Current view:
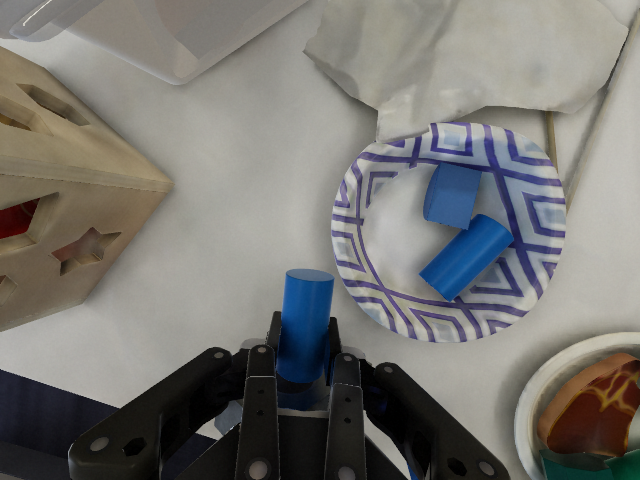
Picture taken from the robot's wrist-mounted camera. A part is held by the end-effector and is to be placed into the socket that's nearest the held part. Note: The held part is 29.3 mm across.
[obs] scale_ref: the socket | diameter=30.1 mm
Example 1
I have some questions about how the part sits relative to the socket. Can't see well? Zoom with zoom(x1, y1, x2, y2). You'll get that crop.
zoom(190, 250, 400, 460)
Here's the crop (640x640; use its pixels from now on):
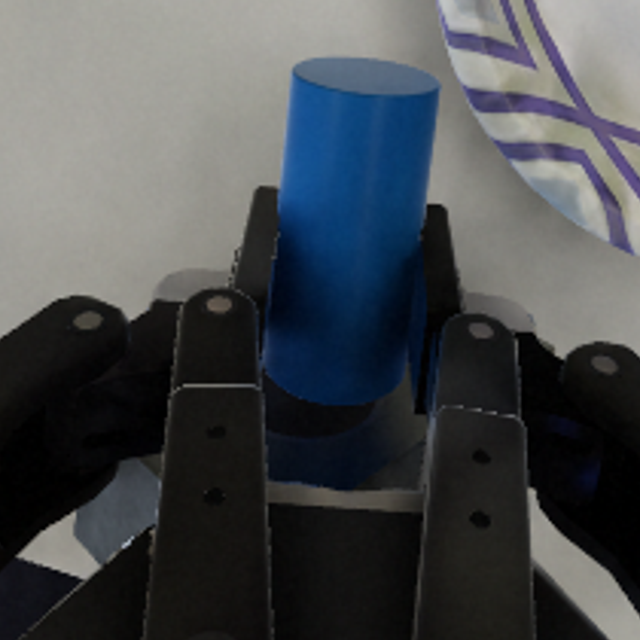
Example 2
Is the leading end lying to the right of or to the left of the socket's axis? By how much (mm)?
Right, 5.6 mm
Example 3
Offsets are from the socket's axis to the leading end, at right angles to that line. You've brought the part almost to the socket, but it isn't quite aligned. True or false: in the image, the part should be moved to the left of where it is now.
True
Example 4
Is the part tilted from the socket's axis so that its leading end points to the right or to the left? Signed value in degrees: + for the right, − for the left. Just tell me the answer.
0.6
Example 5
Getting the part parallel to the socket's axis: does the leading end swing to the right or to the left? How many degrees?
Left, 0.6°
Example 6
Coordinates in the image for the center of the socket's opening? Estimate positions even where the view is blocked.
[303, 388]
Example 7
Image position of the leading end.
[334, 360]
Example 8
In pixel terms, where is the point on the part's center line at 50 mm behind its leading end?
[361, 123]
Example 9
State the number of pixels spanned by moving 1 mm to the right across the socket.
4.9
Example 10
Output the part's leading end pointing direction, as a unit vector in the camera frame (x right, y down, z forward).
[-0.11, 0.99, 0.12]
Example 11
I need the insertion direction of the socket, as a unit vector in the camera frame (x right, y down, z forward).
[-0.12, 0.99, 0.12]
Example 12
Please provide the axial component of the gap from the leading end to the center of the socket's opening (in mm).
6.9 mm
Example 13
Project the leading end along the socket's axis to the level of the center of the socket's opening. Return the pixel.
[330, 392]
